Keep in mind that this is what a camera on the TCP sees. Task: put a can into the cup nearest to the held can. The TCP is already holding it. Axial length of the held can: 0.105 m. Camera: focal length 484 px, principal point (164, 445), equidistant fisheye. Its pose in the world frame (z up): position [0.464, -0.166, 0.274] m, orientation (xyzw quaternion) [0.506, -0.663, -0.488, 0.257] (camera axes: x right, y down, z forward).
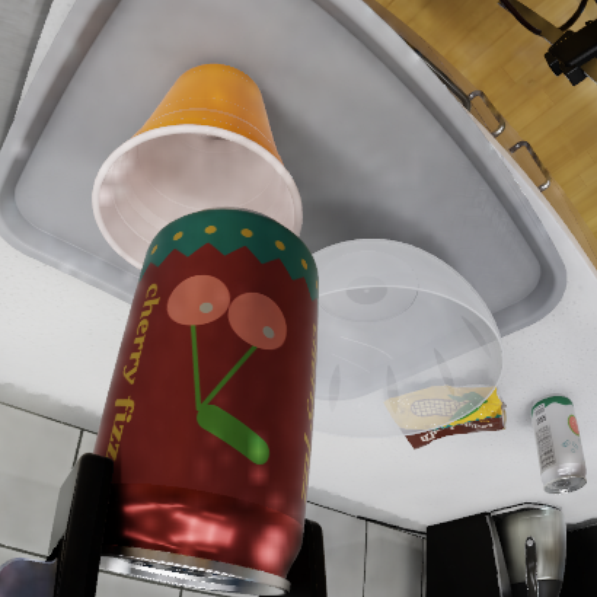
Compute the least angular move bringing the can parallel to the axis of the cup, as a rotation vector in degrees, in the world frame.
[3, 2, 0]
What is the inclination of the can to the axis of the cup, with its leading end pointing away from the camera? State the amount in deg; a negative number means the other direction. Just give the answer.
-3
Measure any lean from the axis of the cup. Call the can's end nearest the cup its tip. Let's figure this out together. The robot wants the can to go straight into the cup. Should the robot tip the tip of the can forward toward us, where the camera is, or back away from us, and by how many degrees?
Back away from us, 3 degrees.
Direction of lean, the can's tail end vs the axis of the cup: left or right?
Left
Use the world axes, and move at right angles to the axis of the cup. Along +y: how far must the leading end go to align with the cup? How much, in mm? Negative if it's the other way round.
+23.9
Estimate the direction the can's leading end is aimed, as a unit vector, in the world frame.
[0.04, -0.05, -1.00]
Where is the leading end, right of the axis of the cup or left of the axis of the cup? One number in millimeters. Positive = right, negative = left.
+16.5
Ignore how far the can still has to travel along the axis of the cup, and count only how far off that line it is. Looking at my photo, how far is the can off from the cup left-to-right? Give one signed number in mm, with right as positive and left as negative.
+16.5 mm
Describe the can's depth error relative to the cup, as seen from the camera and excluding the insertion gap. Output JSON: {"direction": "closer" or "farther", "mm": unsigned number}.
{"direction": "closer", "mm": 22.5}
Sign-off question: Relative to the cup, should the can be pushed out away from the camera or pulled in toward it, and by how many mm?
Out away from the camera, 22.5 mm
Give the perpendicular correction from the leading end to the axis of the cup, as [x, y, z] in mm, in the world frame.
[-14.4, 23.9, 0.0]
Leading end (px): (233, 256)
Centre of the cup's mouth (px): (195, 217)
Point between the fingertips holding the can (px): (199, 490)
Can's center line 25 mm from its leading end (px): (225, 314)
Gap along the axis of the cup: 45.0 mm
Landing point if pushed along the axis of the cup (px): (240, 182)
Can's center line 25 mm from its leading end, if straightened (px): (228, 312)
